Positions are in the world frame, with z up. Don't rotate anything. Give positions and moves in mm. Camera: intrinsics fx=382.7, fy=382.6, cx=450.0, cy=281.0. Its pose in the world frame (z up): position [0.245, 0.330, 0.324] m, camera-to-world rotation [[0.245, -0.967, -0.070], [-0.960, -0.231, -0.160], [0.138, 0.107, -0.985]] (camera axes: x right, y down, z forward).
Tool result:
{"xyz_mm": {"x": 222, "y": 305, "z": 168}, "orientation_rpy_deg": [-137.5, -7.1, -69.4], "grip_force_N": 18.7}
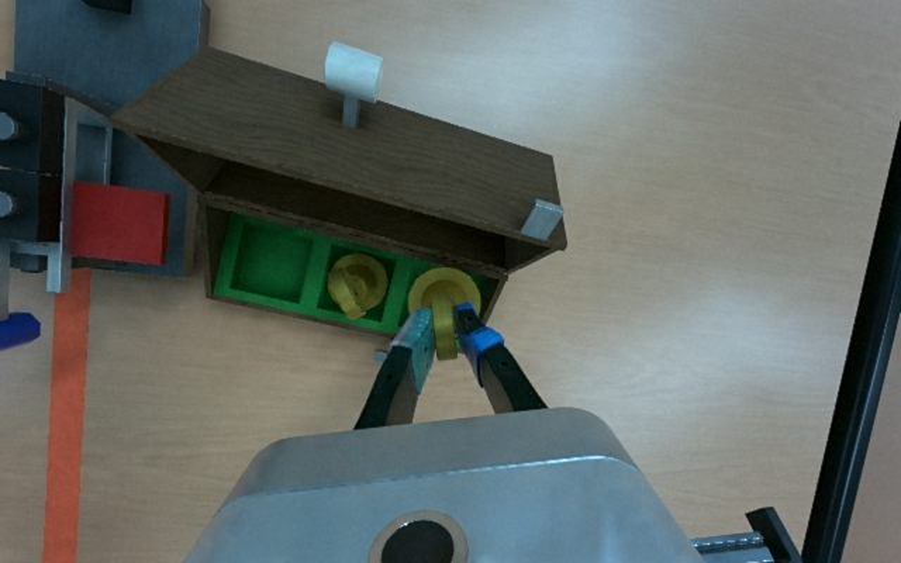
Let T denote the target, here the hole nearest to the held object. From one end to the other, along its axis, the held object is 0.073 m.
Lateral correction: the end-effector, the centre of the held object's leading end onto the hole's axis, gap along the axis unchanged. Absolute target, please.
{"x": 214, "y": 303, "z": 168}
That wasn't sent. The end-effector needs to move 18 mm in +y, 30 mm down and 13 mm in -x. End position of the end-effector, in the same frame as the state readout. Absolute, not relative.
{"x": 209, "y": 323, "z": 138}
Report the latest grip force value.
18.7 N
